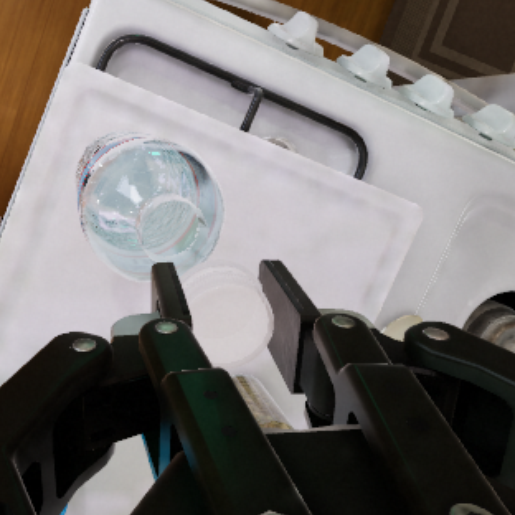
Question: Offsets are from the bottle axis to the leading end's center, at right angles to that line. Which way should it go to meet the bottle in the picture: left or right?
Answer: Left
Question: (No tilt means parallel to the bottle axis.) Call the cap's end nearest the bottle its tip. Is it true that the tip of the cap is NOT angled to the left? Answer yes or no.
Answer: yes
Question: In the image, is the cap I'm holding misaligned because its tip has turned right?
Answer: Yes
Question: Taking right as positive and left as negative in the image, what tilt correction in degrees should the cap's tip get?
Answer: -5°
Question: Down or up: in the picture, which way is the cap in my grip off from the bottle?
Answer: down
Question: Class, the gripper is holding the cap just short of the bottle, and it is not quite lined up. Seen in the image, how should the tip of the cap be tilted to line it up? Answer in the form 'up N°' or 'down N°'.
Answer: down 9°
